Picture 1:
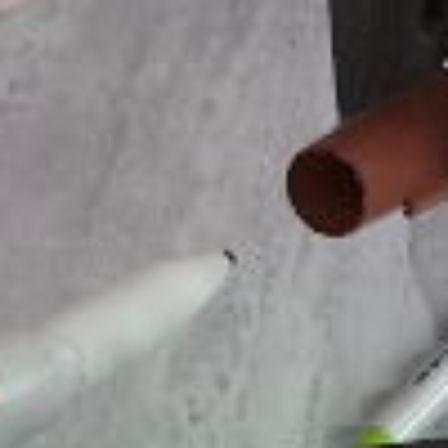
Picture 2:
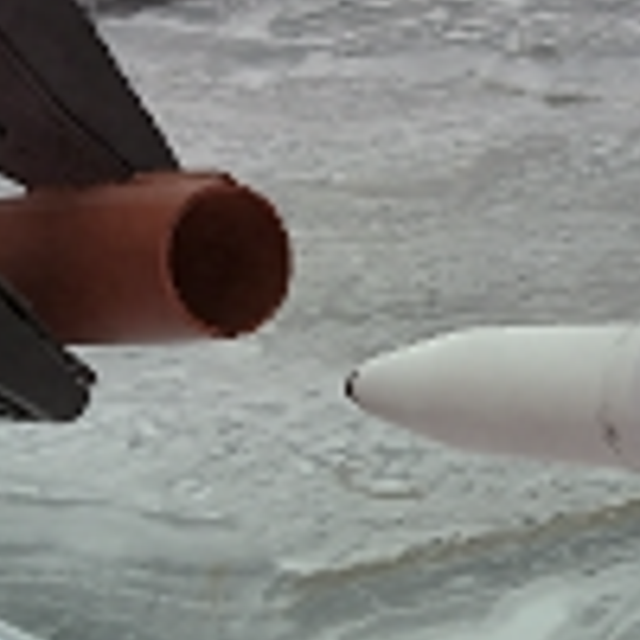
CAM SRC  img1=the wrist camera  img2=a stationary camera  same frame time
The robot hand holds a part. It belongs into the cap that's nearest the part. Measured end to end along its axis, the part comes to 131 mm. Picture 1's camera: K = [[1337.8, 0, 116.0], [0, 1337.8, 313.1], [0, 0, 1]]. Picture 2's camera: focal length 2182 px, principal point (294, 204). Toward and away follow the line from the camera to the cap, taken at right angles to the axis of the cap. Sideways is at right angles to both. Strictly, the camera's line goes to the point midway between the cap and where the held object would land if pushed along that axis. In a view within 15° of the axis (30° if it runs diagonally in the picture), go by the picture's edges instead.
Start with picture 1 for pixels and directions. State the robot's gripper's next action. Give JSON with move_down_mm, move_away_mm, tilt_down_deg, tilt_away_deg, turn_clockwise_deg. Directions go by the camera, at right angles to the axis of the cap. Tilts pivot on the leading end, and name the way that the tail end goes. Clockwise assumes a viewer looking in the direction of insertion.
{"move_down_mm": -0.9, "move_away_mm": -9.8, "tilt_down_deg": 0, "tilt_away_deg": 0, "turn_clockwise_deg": 0}
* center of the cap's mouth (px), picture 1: (325, 192)
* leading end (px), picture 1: (232, 256)
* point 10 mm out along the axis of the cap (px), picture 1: (271, 223)
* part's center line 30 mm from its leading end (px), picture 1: (42, 370)
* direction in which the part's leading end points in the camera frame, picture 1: [0.66, -0.39, 0.64]
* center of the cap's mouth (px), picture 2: (229, 260)
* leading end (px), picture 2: (351, 386)
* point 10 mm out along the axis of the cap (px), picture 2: (312, 256)
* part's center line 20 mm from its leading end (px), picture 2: (553, 394)
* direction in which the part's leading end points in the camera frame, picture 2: [-0.57, 0.05, 0.82]
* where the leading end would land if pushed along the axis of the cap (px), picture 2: (288, 384)
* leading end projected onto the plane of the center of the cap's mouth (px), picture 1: (272, 233)
